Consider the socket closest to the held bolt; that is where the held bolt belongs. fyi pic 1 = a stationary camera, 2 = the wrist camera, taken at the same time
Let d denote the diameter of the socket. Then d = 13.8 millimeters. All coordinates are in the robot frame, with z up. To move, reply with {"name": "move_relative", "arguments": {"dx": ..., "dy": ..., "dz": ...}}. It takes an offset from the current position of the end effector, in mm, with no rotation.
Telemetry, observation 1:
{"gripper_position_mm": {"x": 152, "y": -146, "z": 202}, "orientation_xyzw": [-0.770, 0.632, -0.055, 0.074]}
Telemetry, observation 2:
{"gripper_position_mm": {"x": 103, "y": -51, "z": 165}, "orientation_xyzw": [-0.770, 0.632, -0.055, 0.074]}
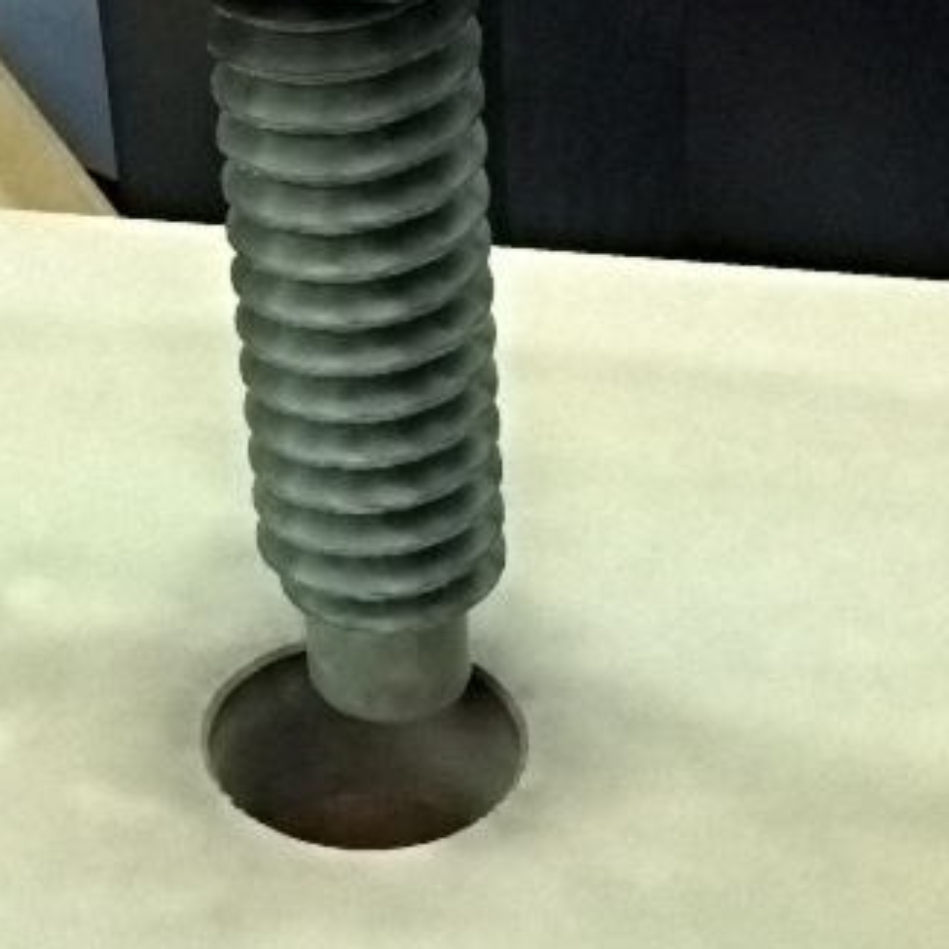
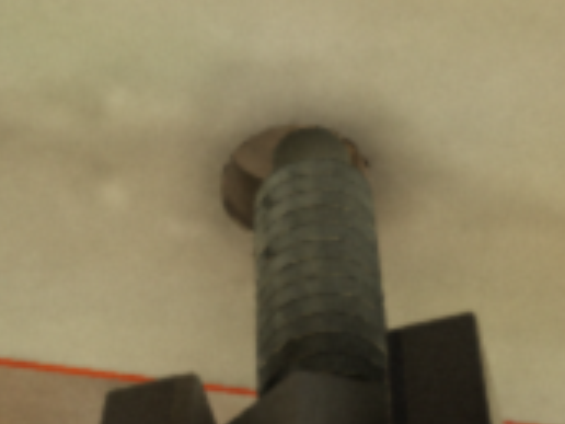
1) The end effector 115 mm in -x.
{"name": "move_relative", "arguments": {"dx": -115, "dy": 0, "dz": 0}}
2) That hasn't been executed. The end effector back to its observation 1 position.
{"name": "move_relative", "arguments": {"dx": 49, "dy": -95, "dz": 37}}
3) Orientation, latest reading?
[-0.770, 0.632, -0.055, 0.074]
